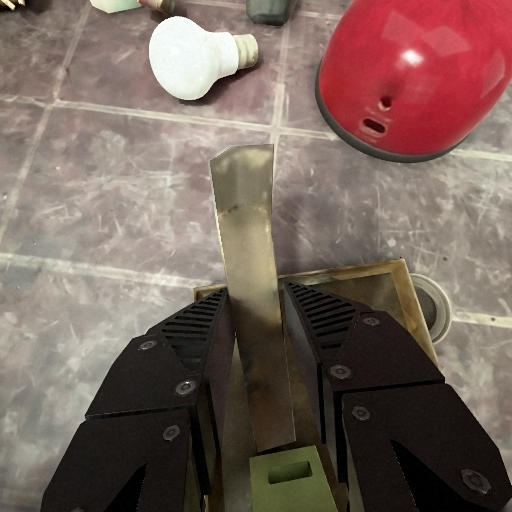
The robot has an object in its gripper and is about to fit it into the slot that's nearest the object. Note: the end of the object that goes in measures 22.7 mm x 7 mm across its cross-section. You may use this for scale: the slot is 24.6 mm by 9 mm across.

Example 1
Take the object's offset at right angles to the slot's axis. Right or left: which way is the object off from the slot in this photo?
It's off to the left.

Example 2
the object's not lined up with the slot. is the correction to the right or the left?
to the right

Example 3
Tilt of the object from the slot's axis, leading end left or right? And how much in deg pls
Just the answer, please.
0 degrees

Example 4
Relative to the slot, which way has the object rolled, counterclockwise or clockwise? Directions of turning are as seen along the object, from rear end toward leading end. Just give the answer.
counterclockwise

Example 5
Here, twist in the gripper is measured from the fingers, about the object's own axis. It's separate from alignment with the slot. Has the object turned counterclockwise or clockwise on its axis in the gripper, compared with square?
counterclockwise

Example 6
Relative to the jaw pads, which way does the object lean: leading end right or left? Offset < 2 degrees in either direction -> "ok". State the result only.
ok

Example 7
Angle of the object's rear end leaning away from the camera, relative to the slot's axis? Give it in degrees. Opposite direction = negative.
0

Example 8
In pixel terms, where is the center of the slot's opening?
[289, 472]

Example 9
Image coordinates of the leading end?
[275, 442]

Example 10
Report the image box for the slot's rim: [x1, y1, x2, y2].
[266, 460, 313, 484]

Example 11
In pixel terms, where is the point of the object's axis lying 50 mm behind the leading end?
[264, 360]

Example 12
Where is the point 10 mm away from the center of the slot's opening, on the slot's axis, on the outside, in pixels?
[287, 457]

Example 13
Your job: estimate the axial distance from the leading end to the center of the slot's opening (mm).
19.6 mm

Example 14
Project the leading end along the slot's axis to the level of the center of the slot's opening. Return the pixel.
[279, 472]

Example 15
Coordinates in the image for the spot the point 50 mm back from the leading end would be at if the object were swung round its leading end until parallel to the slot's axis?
[263, 360]
